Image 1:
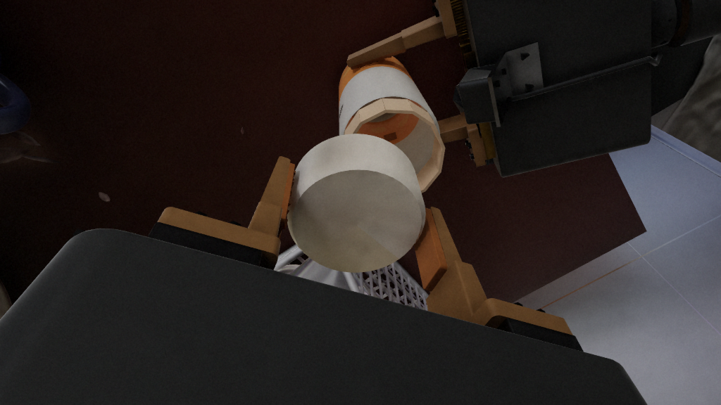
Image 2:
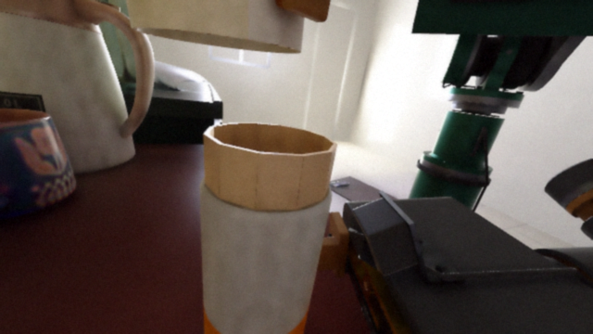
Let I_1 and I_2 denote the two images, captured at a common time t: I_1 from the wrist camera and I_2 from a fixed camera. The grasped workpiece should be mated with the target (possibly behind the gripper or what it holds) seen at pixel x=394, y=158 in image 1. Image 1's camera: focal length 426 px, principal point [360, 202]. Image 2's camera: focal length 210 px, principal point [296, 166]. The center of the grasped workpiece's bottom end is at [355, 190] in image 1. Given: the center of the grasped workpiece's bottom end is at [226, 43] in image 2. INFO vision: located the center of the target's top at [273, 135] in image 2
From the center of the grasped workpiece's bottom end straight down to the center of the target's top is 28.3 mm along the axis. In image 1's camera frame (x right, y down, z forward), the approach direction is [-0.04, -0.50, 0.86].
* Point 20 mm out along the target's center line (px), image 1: [399, 177]
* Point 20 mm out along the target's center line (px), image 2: [278, 77]
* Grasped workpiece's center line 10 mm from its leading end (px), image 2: [224, 7]
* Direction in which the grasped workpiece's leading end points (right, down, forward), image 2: [-0.10, 0.90, 0.42]
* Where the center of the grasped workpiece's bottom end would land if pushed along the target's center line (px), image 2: [225, 126]
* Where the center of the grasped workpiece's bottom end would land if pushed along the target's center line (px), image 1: [352, 161]
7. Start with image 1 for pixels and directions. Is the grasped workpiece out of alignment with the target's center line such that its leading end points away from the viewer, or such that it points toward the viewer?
Toward
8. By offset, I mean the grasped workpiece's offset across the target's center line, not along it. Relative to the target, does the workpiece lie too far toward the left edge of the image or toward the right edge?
It lies too far toward the left edge.
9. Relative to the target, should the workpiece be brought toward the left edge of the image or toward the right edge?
It should be brought toward the right edge.
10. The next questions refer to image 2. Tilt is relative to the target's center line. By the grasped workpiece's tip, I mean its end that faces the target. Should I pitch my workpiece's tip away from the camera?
No.
